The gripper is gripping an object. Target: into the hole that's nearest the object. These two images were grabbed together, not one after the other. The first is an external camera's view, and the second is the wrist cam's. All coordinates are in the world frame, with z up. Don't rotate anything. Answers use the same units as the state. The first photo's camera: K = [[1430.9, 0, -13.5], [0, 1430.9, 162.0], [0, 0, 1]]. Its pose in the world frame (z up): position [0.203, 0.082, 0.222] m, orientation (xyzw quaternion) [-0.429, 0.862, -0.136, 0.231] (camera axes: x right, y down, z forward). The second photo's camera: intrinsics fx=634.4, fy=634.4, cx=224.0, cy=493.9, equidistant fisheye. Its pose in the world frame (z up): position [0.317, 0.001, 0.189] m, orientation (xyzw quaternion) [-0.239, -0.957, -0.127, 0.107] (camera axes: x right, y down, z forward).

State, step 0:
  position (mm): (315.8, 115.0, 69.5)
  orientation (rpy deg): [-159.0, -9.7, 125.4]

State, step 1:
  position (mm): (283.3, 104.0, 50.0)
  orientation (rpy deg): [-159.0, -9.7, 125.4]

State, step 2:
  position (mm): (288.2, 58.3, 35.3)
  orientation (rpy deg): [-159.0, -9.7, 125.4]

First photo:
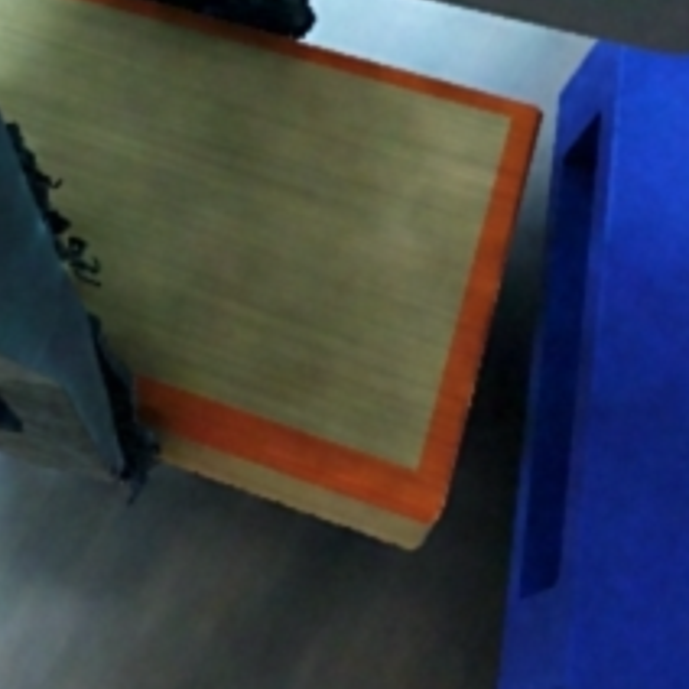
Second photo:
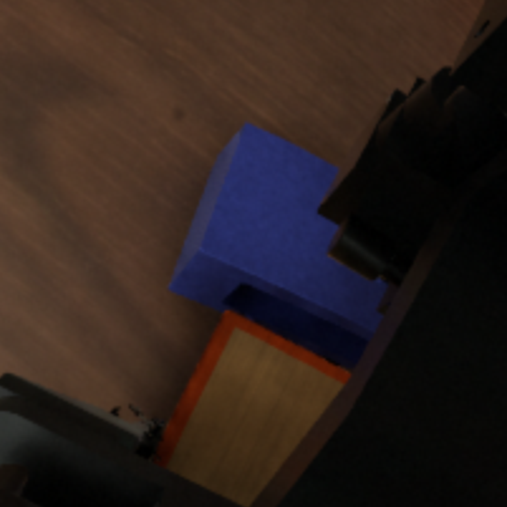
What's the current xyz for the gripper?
(288.2, 58.3, 35.3)
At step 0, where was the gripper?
(315.8, 115.0, 69.5)
